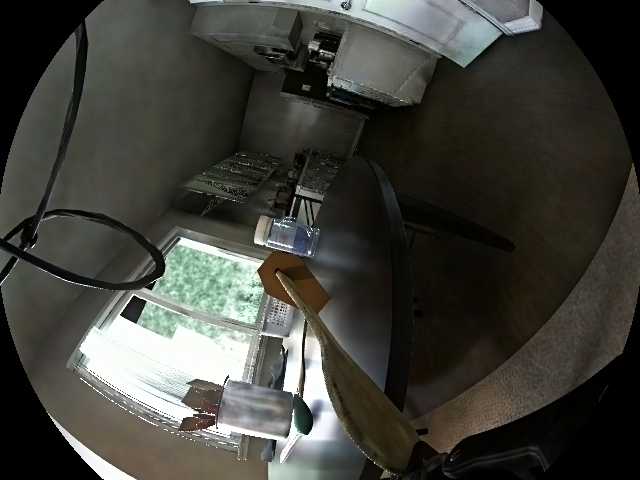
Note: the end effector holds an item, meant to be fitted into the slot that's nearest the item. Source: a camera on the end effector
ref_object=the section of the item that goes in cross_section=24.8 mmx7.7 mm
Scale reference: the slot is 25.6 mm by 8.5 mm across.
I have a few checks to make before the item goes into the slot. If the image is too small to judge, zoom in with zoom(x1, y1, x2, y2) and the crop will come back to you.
zoom(240, 220, 340, 320)
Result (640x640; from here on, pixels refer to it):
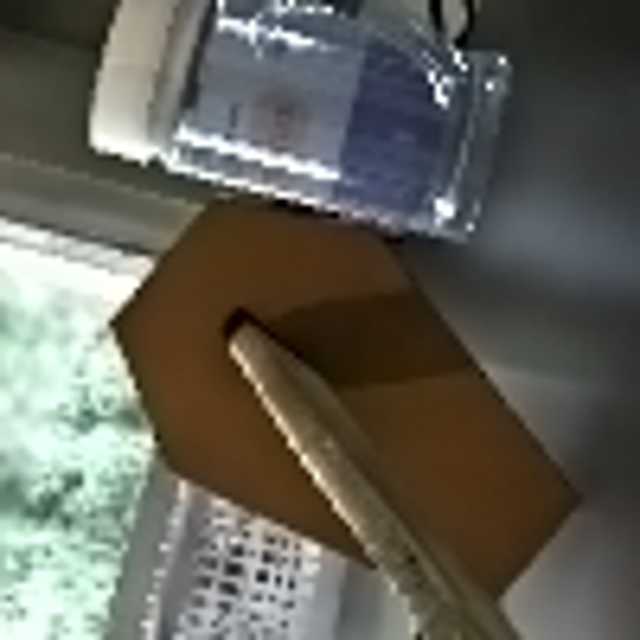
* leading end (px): (274, 358)
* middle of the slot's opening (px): (269, 351)
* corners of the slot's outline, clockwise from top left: (239, 303), (321, 371), (299, 398), (216, 330)
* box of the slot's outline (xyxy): [216, 303, 321, 398]
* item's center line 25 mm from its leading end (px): (293, 391)
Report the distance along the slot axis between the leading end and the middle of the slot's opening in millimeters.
Unclear from nearly end-on: roughly 0 to 29 mm. A look from the side would settle it.
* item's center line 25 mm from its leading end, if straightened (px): (271, 374)
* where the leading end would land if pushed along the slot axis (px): (274, 357)
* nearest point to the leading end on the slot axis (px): (268, 353)
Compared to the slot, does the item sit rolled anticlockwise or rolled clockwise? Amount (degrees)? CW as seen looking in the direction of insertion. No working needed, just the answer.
1° anticlockwise
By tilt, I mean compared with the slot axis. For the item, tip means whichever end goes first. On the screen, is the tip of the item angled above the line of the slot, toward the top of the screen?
Yes
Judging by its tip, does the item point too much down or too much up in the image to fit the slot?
up
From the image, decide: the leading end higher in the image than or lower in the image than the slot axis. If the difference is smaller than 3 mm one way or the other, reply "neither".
neither
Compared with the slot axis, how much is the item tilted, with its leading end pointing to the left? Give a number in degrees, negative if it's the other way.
11
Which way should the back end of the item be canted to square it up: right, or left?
It should be canted left.
